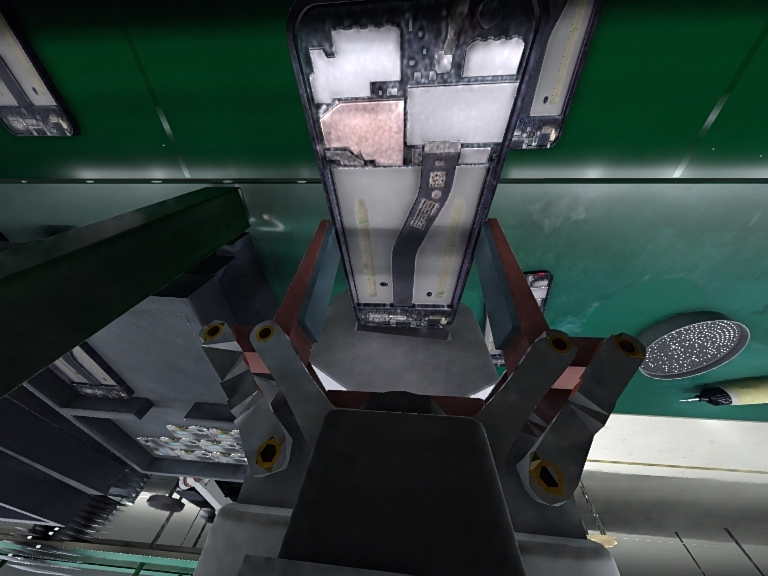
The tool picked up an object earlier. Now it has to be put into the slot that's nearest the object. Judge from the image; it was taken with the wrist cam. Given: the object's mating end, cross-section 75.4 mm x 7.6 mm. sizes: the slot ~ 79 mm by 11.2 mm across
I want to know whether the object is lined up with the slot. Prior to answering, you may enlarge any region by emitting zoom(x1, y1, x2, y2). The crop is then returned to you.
zoom(210, 0, 660, 450)
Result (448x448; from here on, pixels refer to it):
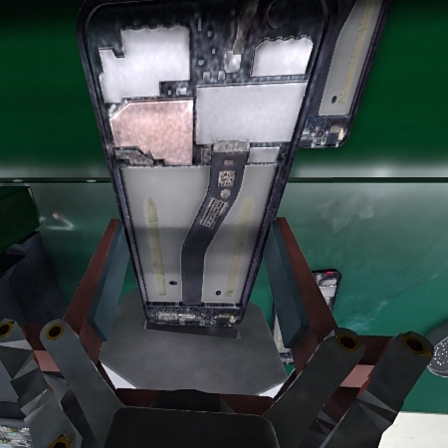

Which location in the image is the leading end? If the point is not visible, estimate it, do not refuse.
(193, 322)

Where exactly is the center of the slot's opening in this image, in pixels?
(192, 329)

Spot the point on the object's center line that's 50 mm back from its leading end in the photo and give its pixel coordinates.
(194, 280)

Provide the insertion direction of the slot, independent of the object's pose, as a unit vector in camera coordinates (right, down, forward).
[-0.08, 0.82, 0.56]

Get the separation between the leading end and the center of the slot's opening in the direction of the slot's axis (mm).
7.9 mm

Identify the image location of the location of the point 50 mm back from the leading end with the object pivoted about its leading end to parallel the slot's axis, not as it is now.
(202, 268)

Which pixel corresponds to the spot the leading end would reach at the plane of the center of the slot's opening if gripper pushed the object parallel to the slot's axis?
(191, 329)

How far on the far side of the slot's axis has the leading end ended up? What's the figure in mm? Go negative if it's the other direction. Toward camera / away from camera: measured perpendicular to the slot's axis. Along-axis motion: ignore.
0.2

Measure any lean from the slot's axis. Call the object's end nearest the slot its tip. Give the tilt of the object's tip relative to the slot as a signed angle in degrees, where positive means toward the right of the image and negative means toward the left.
+4°

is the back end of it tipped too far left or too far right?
left

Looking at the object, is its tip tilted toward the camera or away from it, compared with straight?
away

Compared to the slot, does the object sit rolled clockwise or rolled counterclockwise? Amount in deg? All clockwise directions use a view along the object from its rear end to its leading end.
counterclockwise, 1 deg
